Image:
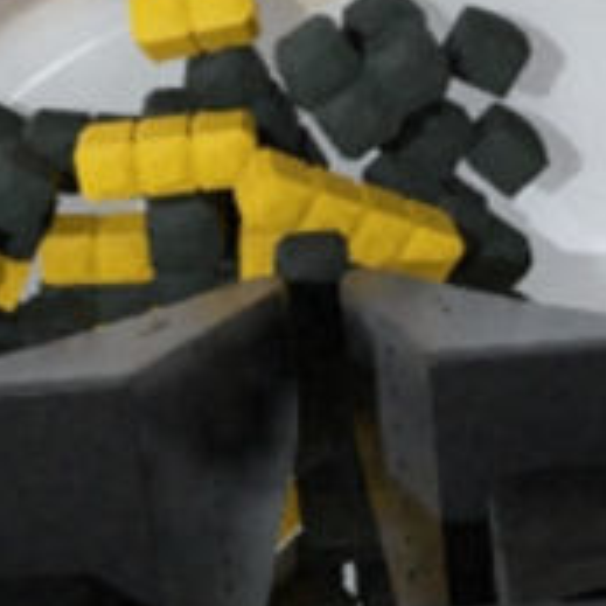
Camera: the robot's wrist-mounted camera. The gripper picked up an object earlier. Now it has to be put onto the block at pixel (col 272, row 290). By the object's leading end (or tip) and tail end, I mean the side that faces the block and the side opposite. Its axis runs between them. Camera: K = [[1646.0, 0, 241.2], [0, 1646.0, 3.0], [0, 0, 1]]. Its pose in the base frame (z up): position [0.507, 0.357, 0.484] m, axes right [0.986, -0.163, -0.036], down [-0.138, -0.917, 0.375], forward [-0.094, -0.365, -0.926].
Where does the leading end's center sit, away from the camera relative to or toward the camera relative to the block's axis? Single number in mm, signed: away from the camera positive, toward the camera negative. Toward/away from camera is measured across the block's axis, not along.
-0.5
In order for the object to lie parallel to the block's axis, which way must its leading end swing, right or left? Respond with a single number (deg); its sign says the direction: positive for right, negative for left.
-1
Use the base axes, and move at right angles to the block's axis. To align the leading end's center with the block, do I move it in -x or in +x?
-x
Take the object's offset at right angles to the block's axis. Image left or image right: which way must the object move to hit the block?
Image left
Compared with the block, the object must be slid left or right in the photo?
Left
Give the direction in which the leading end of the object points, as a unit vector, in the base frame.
[-0.01, -0.17, -0.99]
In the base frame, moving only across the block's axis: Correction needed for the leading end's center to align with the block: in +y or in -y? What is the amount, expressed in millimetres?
+y, 0.5 mm
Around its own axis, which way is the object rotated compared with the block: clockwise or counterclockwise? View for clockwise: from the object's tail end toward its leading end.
Counterclockwise
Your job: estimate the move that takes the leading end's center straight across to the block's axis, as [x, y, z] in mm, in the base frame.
[-5.9, 0.5, 0.0]
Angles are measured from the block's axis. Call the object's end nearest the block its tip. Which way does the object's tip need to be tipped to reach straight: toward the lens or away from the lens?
Toward the lens, by 10°.
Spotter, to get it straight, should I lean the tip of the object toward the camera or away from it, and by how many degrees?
Toward the camera, 10°
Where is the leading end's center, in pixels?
(321, 324)
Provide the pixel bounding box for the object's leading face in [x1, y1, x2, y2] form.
[273, 227, 368, 419]
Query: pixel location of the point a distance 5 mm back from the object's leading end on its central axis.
(321, 342)
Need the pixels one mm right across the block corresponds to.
8.3
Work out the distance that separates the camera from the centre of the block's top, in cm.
20.2 cm
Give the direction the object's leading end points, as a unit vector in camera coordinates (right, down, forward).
[0.05, -0.21, 0.98]
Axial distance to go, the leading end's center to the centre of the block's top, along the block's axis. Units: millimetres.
7.9 mm
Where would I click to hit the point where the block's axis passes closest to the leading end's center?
(270, 327)
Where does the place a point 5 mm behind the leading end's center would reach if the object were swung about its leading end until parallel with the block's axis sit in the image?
(322, 348)
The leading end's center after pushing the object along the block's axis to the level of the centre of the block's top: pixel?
(321, 287)
